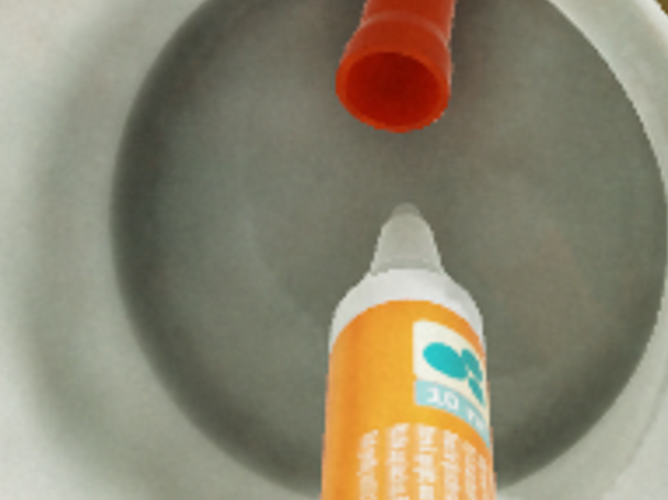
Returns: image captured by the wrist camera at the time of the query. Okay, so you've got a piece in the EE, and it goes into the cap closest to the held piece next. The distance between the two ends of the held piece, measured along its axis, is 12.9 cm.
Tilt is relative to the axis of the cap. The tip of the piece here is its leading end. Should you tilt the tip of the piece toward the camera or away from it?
toward
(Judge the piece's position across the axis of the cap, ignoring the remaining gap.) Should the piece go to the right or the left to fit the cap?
It should go to the left.
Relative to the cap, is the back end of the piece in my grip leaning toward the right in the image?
Yes
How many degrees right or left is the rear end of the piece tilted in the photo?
6° right.
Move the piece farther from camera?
No
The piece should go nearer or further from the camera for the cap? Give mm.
Nearer, 1.9 mm.
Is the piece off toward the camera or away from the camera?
away from the camera
